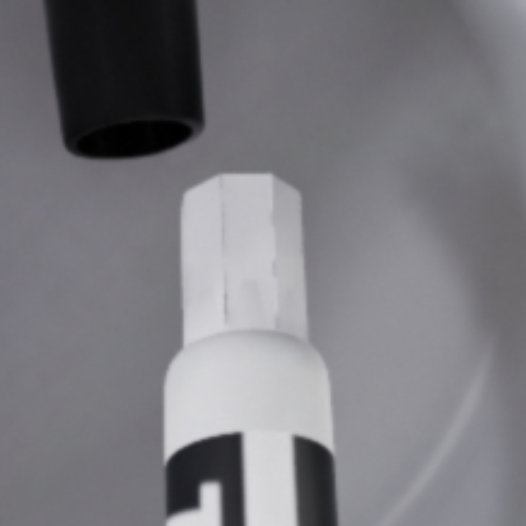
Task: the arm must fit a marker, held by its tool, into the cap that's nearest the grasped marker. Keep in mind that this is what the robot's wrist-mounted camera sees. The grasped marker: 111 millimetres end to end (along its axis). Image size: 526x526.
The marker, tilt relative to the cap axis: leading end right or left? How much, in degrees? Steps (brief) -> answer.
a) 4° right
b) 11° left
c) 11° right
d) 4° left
Leading end at (239, 205)
30 mm back along its center line: (249, 462)
If it were straight, that would be at (270, 483)
The difference has a component of 20.7 px left
At about 9.76 px/mm, that's 20.7 / 9.76 = 2.1 mm
Its rear end leans asin(2.1 / 30) = 4° that way, so its leading end points right
So: a
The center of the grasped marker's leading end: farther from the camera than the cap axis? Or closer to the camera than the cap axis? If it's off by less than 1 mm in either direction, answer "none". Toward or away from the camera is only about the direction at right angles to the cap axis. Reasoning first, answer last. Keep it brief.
Leading end at (239, 205), cap at (134, 139)
Gap along the axis ≈ 11.3 mm
Pushed straight in, it lands at (228, 102)
Its miss has a component of 22.8 px closer to the camera
Scale that way ≈ 2.79 px/mm
Offset = 22.8 / 2.79 = 8.2 mm
So: closer
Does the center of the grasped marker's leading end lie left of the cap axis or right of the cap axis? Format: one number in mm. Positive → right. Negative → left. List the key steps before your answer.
Leading end at (239, 205), cap at (134, 139)
Gap along the axis ≈ 11.3 mm
Pushed straight in, it lands at (228, 102)
Its miss has a component of 97.5 px right
Scale that way ≈ 9.16 px/mm
Offset = 97.5 / 9.16 = 10.6 mm
So: 10.6
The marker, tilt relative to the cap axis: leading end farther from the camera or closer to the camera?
farther
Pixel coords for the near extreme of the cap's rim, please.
(130, 121)
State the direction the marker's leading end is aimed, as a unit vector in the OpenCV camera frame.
[0.01, -0.94, 0.34]
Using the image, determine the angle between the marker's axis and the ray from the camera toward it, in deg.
58°
